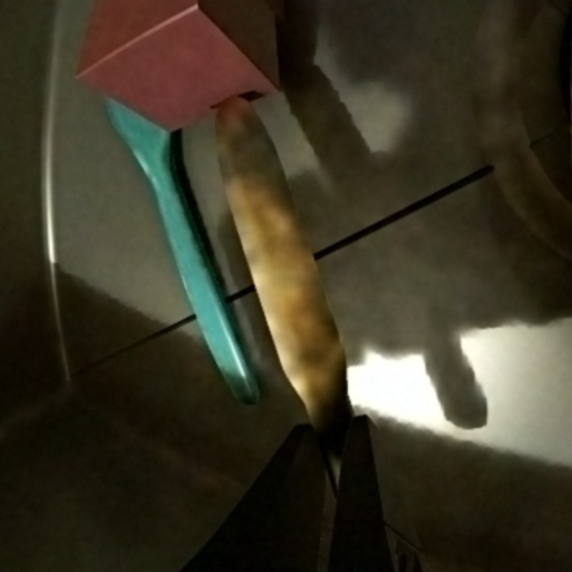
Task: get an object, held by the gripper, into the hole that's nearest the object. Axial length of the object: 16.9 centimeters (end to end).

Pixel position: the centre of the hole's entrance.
(232, 99)
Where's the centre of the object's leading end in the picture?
(227, 97)
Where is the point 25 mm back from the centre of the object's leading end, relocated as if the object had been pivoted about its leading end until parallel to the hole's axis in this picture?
(229, 176)
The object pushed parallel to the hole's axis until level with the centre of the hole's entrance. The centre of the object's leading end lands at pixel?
(227, 94)
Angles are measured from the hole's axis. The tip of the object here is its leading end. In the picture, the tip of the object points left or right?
left
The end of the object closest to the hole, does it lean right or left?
It leans left.
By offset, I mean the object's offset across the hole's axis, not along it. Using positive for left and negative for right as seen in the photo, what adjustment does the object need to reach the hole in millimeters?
-1.3 mm
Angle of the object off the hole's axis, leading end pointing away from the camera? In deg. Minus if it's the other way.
-6
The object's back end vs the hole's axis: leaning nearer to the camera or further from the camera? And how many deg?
6° further
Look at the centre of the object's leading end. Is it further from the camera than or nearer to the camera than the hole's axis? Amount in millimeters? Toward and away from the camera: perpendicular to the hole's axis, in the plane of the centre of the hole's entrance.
2.8 mm nearer
